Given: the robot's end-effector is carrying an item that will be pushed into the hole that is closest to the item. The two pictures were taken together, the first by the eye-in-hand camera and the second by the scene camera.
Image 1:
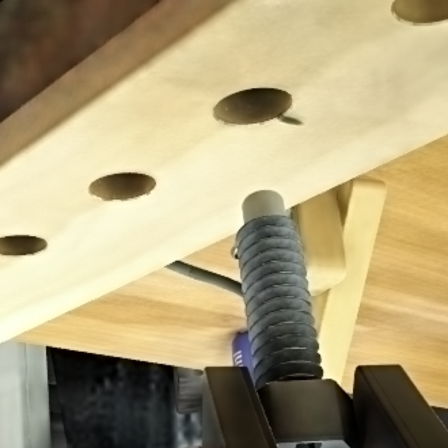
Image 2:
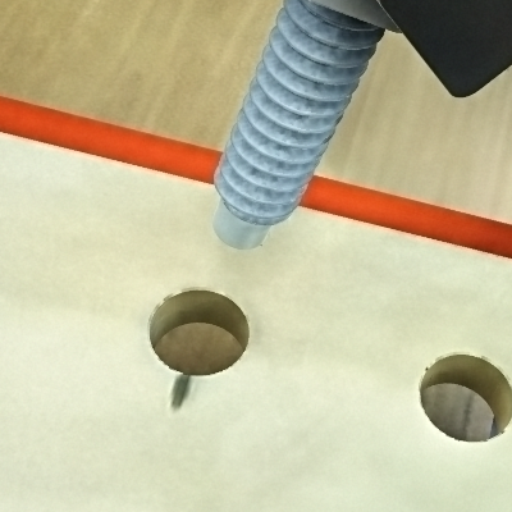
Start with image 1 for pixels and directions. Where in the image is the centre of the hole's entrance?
[253, 107]

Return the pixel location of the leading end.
[262, 201]

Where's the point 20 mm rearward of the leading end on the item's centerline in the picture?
[276, 295]

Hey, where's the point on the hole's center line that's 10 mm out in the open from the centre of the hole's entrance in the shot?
[258, 157]

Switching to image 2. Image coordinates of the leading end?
[238, 230]

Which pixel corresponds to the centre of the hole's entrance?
[199, 330]

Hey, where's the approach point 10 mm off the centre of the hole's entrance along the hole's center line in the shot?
[200, 295]

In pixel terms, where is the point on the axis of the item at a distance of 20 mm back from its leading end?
[287, 119]

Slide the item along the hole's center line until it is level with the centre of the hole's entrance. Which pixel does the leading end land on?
[231, 311]

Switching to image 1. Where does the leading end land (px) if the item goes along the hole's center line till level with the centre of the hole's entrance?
[250, 93]

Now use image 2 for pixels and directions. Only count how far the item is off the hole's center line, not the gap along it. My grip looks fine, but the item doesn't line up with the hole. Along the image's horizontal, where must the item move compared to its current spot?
To the left of it.

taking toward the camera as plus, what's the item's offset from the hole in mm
-4 mm

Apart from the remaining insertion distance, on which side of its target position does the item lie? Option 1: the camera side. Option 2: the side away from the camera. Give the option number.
2

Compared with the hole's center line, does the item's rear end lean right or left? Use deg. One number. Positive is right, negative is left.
14

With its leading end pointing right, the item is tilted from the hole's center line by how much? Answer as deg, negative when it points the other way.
-14

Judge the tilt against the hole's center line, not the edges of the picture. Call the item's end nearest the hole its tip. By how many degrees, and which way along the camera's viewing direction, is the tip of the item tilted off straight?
8° toward the camera

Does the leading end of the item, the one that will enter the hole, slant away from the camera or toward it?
toward
